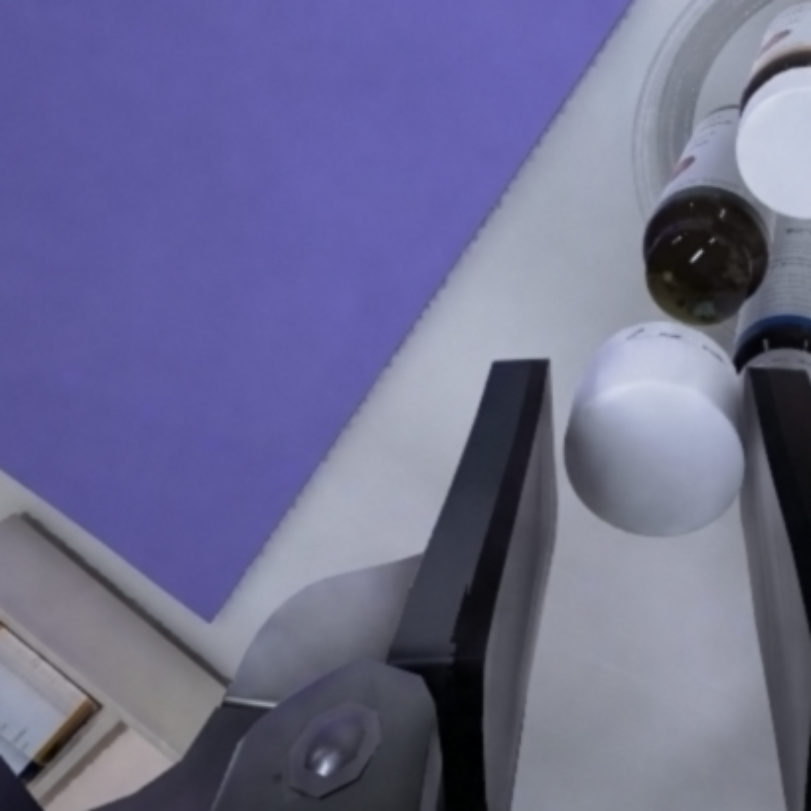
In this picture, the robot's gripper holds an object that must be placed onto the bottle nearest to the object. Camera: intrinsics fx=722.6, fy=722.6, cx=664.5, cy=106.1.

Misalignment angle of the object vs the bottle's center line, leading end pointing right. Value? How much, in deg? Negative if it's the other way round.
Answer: -7
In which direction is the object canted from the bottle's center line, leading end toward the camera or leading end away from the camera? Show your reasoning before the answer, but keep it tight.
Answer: If it were straight, the object would be seen about 40° from end-on
It's seen about 36° from end-on
Its back end leans 40 - 36 = 4° toward the camera, so its leading end points away from the camera
Answer: away
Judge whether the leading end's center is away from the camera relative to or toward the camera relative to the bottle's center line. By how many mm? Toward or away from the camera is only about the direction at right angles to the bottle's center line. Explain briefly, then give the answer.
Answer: Leading end at [662, 390], bottle at [696, 280]
Gap along the axis ≈ 31.4 mm
Pushed straight on, it lands at [699, 271]
Its miss has a component of 9.6 px toward the camera
Scale that way ≈ 5.01 px/mm
Offset = 9.6 / 5.01 = 1.9 mm
Answer: 1.9 mm toward
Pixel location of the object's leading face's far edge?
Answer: [643, 453]
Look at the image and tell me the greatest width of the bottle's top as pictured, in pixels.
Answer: 106
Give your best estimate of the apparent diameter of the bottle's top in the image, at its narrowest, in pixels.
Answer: 90
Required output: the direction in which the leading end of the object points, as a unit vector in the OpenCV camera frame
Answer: [0.07, -0.25, 0.97]
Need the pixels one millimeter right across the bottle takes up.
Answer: 5.8
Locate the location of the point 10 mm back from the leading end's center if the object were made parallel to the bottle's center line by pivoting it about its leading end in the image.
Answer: [644, 445]
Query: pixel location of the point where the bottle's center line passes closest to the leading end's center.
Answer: [657, 401]
